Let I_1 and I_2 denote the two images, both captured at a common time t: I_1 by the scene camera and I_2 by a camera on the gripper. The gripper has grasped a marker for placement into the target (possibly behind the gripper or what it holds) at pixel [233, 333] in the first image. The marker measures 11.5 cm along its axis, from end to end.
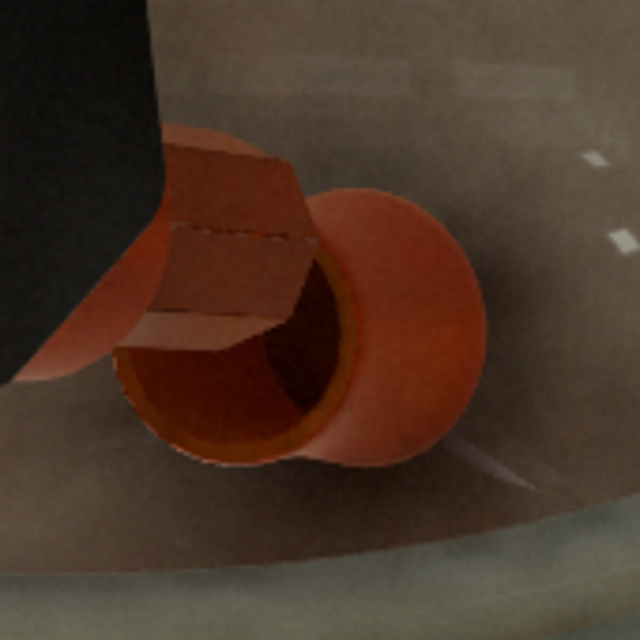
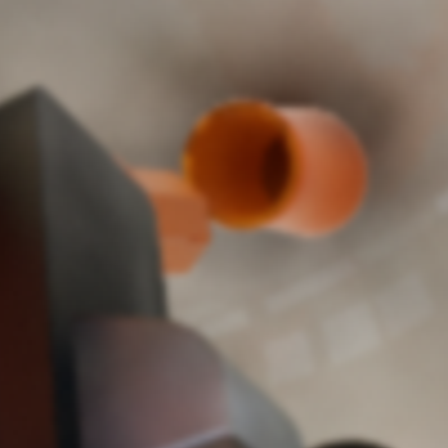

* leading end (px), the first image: (218, 241)
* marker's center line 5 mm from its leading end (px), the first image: (184, 237)
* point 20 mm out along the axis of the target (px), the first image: (123, 337)
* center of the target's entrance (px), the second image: (240, 164)
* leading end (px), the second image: (161, 225)
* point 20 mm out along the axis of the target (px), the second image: (178, 158)
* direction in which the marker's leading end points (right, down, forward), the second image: [0.45, -0.03, 0.89]
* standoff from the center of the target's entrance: 20.0 mm
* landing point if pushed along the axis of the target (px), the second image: (224, 225)
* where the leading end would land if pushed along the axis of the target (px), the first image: (322, 242)
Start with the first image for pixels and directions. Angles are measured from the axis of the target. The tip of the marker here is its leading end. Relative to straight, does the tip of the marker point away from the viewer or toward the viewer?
toward
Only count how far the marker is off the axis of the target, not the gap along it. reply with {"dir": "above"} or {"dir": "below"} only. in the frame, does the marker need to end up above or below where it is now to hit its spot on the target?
{"dir": "below"}
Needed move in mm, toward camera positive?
-6.3 mm
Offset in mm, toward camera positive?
6.3 mm
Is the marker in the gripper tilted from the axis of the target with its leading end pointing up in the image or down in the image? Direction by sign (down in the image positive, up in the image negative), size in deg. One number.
+2
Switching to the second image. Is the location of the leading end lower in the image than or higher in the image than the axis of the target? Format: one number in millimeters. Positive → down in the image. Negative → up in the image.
+8.4
